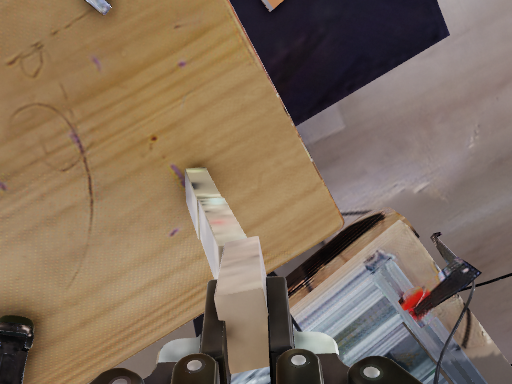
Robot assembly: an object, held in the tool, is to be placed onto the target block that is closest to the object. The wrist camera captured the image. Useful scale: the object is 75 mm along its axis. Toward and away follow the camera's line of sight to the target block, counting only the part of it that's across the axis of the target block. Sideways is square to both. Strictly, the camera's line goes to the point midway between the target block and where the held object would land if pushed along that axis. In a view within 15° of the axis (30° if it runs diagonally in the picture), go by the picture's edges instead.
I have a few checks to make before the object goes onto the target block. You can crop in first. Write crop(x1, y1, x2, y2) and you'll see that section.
crop(110, 124, 370, 384)
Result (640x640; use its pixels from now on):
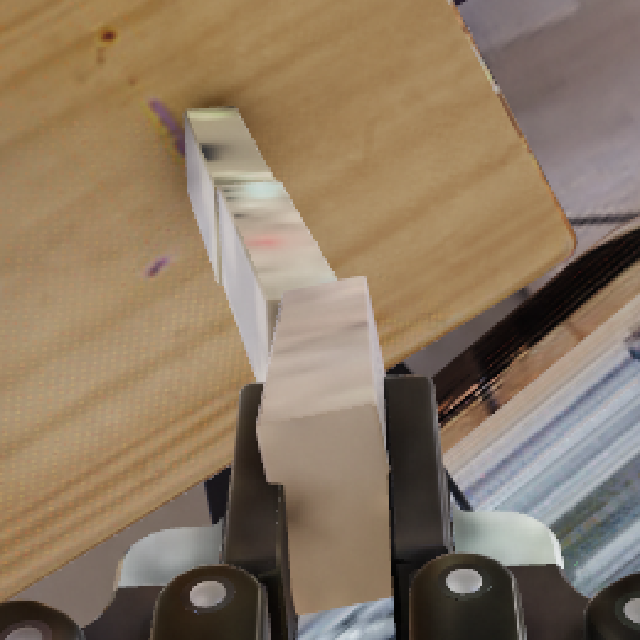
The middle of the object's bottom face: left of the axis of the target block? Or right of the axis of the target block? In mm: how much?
Right, 5.5 mm
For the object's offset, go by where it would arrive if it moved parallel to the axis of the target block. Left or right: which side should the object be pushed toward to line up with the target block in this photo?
left
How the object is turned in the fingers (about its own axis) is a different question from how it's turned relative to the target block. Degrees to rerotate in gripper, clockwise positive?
+8°
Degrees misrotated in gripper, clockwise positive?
-8°
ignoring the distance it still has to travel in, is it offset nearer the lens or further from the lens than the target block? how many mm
nearer the lens, 4.2 mm
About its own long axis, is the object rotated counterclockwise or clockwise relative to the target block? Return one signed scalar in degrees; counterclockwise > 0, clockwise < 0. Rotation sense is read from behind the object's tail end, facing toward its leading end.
9
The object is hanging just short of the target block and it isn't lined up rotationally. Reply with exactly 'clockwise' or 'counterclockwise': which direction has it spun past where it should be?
counterclockwise
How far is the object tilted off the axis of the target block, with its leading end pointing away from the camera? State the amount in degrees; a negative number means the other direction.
13
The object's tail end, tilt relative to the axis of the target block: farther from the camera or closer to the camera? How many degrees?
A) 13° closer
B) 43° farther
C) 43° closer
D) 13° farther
A
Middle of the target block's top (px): (308, 358)
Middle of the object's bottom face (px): (337, 350)
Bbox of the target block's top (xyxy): [264, 291, 349, 425]
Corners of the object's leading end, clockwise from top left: (281, 290), (365, 274), (392, 409), (310, 425)
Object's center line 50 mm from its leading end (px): (338, 440)
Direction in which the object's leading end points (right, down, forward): [-0.02, -0.12, 0.99]
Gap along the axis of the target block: 10.3 mm
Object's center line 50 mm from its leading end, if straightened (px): (405, 493)
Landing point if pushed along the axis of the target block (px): (326, 327)
